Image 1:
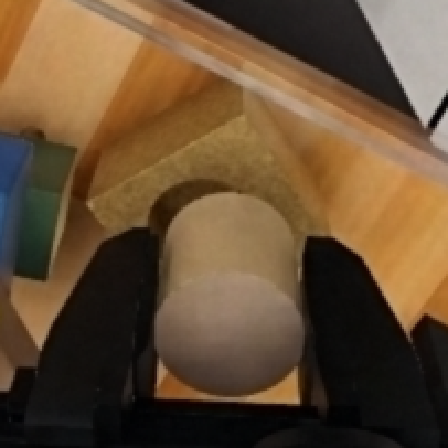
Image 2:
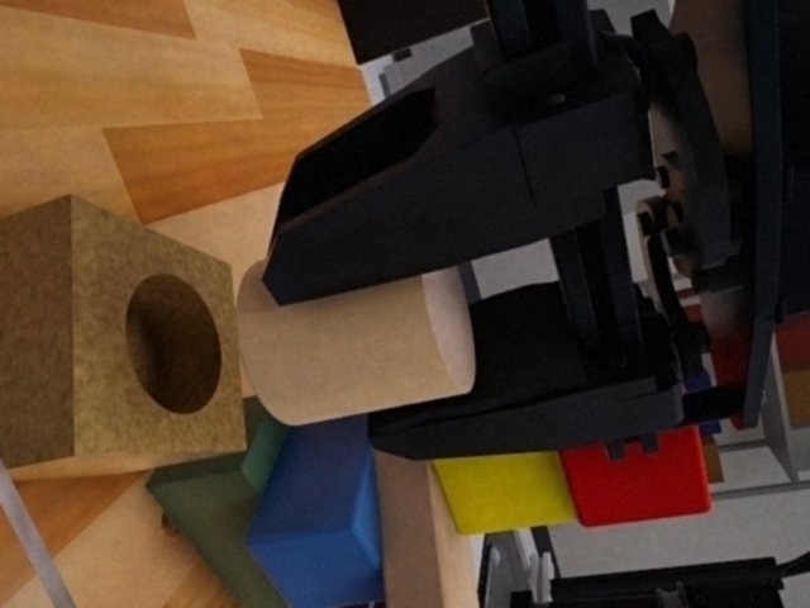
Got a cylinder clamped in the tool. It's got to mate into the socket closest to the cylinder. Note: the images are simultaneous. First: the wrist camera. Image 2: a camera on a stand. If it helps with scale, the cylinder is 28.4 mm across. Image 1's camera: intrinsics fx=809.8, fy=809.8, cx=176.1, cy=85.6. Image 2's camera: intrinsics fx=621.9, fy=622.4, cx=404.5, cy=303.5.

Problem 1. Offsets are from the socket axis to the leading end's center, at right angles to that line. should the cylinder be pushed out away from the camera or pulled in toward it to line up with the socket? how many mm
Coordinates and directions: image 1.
pushed out away from the camera, 14.1 mm
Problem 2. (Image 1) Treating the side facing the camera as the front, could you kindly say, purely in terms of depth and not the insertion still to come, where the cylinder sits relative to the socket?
In front of it
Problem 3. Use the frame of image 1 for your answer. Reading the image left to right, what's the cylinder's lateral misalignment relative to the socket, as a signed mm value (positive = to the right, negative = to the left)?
+6.3 mm
